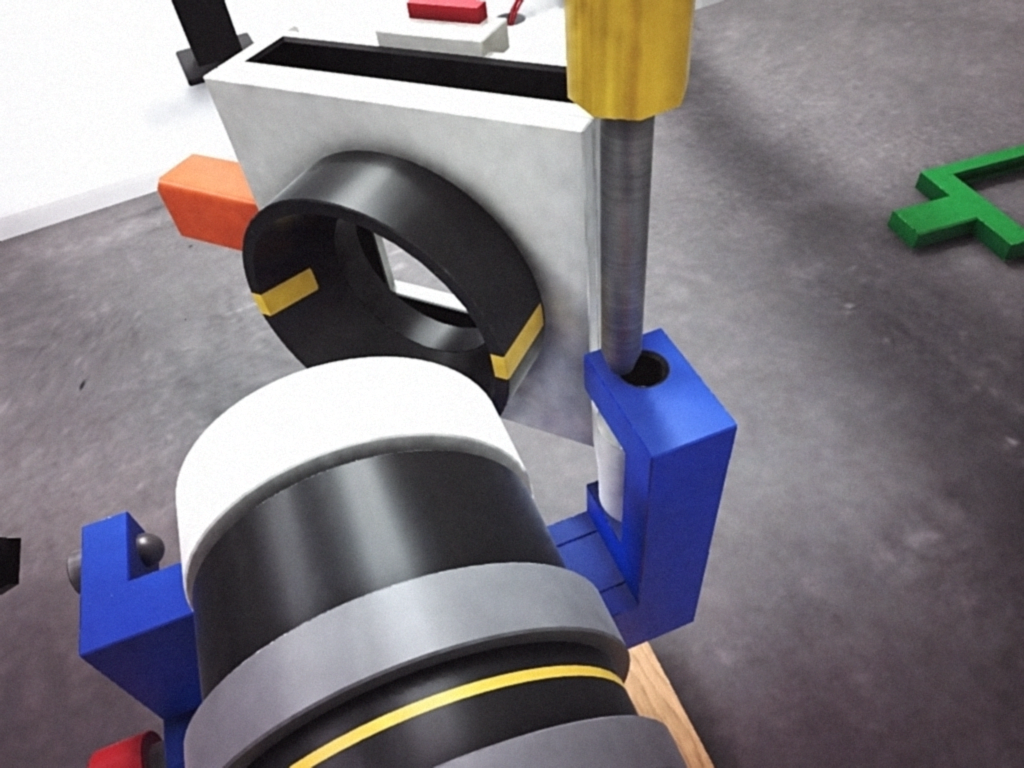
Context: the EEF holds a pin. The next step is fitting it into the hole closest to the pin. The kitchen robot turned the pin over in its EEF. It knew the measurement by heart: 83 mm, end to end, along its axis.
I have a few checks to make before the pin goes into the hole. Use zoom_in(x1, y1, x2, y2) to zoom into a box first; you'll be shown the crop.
zoom_in(530, 250, 710, 430)
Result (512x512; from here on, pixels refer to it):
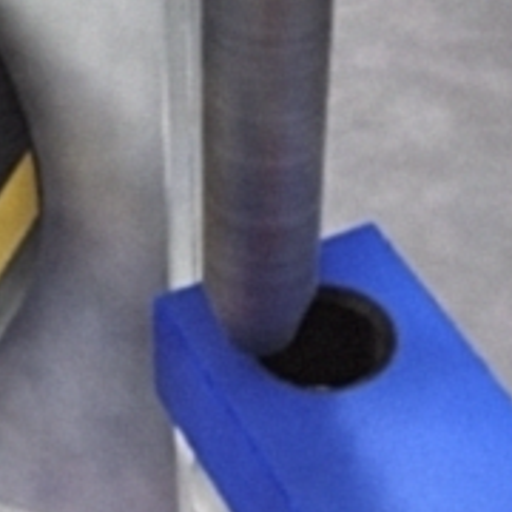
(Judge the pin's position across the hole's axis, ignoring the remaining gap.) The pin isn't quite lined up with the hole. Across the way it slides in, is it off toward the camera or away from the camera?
toward
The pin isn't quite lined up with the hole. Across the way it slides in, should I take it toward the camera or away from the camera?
away
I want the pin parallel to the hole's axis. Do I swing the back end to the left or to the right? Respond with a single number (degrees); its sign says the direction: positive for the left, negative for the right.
0
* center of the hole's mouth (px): [321, 337]
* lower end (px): [258, 334]
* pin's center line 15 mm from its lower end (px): [262, 155]
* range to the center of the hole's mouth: 13.3 cm
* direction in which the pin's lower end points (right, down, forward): [0.09, 0.66, 0.75]
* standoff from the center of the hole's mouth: 1.0 mm
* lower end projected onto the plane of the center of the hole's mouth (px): [257, 345]
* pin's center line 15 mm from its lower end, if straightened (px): [264, 156]
